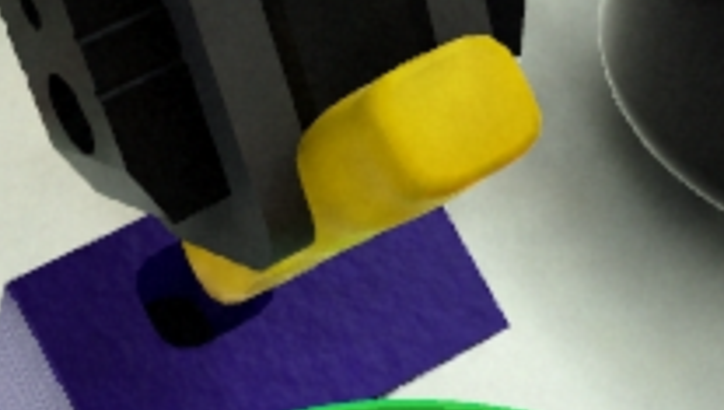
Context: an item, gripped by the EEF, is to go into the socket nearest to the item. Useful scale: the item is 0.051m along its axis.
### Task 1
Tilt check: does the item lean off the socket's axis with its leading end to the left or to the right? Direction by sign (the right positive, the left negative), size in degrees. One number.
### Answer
-4
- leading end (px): [244, 245]
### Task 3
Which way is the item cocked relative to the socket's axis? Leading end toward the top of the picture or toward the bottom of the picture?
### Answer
up
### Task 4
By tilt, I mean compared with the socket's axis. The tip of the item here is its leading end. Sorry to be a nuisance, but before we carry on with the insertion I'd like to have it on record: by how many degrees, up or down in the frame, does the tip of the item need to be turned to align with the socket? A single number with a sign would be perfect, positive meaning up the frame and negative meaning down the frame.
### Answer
-5°
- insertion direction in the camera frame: [-0.25, 0.19, 0.95]
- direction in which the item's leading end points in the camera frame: [-0.32, 0.11, 0.94]
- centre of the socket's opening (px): [205, 285]
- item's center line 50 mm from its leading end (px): [454, 108]
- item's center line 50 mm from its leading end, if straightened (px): [399, 44]
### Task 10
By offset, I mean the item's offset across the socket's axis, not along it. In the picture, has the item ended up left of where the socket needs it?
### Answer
No
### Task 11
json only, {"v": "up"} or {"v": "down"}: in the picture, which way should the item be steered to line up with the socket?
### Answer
{"v": "down"}
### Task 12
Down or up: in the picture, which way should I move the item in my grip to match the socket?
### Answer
down
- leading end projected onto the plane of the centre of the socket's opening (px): [217, 279]
